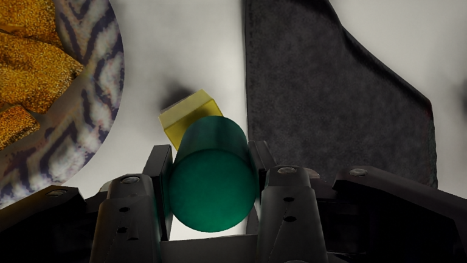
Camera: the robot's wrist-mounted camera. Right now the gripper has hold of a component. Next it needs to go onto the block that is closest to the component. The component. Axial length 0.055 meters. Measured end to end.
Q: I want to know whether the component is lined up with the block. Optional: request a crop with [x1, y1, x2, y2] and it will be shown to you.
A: [140, 0, 350, 210]
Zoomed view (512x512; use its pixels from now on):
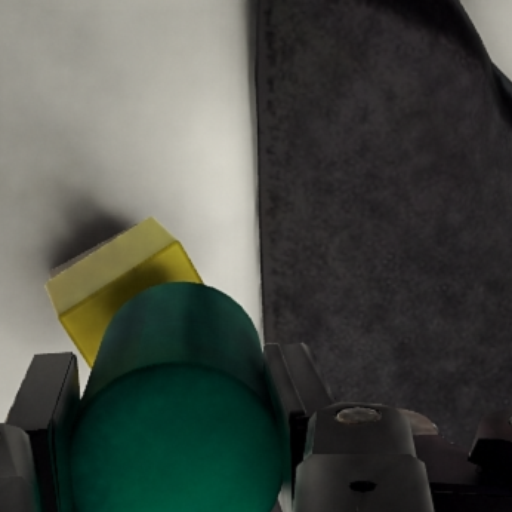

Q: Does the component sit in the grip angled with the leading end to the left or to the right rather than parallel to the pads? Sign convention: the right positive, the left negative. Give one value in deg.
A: 1

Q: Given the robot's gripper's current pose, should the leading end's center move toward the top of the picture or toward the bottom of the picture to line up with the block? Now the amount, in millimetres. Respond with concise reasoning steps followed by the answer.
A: Leading end at (180,359), block at (153,335)
Gap along the axis ≈ 22.9 mm
Pushed straight on, it lands at (153,327)
Its miss has a component of 7.6 px toward the top of the picture
Scale that way ≈ 4.61 px/mm
Offset = 7.6 / 4.61 = 1.6 mm
So: 1.6 mm down

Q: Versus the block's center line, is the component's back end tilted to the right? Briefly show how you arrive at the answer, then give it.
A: Leading end at (180,359)
50 mm back along its center line: (180,461)
If it were straight, that would be at (266,459)
The difference has a component of 83.5 px to the left
At about 6.71 px/mm, that's 83.5 / 6.71 = 12.4 mm
Its back end leans asin(12.4 / 50) = 14° that way, so its leading end points to the right
So: no

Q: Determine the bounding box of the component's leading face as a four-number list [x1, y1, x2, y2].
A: [99, 280, 261, 434]

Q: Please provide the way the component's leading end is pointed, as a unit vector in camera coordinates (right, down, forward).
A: [-0.04, -0.25, 0.97]
